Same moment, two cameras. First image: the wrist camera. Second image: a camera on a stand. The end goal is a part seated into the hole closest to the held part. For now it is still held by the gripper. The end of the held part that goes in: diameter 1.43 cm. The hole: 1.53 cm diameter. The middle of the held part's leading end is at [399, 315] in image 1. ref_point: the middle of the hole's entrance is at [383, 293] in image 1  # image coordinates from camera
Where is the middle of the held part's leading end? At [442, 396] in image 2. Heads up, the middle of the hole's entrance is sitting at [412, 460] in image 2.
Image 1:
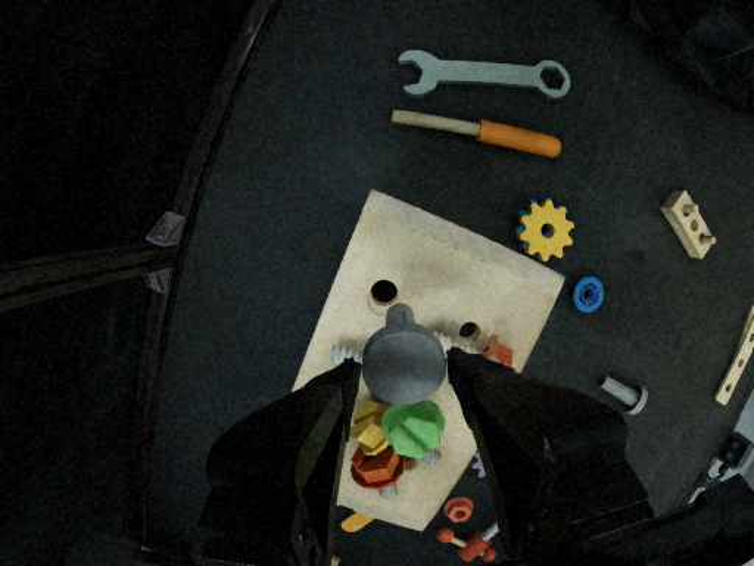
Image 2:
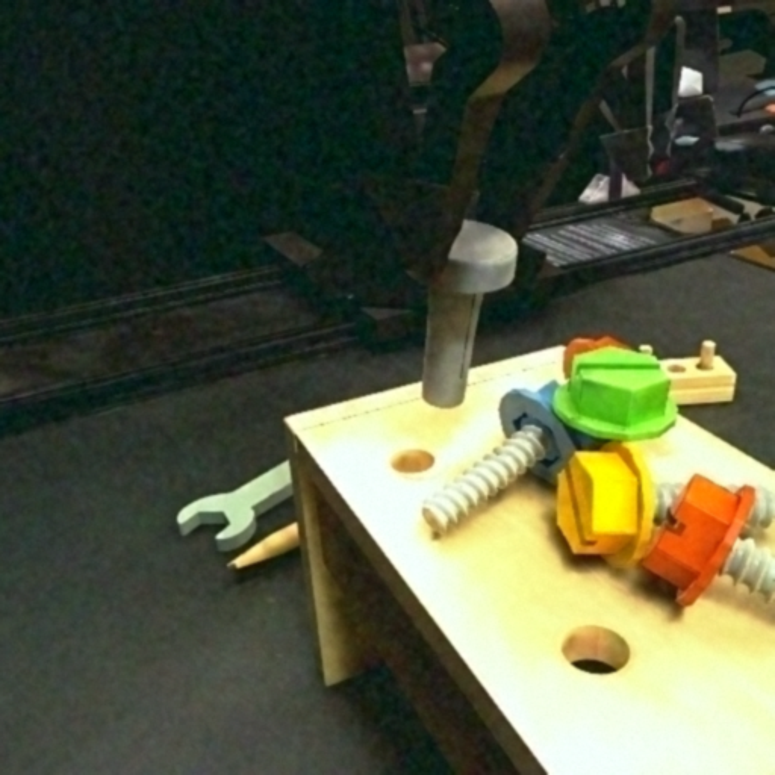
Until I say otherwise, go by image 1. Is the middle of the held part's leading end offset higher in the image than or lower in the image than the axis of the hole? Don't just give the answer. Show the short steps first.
Leading end at [399, 315], hole at [383, 293]
Gap along the axis ≈ 23.0 mm
Pushed straight in, it lands at [398, 305]
Its miss has a component of 12.6 px down in the image
Scale that way ≈ 1.75 px/mm
Offset = 12.6 / 1.75 = 7.2 mm
Answer: lower

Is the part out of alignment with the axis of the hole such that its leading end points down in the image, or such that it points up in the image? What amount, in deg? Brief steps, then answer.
Leading end at [399, 315]
50 mm back along its center line: [403, 365]
If it were straight, that would be at [402, 346]
The difference has a component of 19.6 px down in the image
At about 2.45 px/mm, that's 19.6 / 2.45 = 8.0 mm
Its rear end leans asin(8.0 / 50) = 9° that way, so its leading end points up in the image
Answer: up, 9 degrees
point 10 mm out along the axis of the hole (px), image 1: [383, 296]
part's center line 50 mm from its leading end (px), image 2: [460, 254]
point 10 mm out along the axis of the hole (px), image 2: [410, 435]
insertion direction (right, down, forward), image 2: [0.06, 0.89, 0.45]
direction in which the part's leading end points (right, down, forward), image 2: [-0.07, 0.84, 0.54]
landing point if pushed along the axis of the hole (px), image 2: [444, 457]

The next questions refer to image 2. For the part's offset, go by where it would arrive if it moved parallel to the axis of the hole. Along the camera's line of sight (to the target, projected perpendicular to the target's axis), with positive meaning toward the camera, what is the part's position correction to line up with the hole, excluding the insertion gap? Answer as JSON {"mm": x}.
{"mm": 1.5}

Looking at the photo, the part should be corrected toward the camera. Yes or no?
Yes
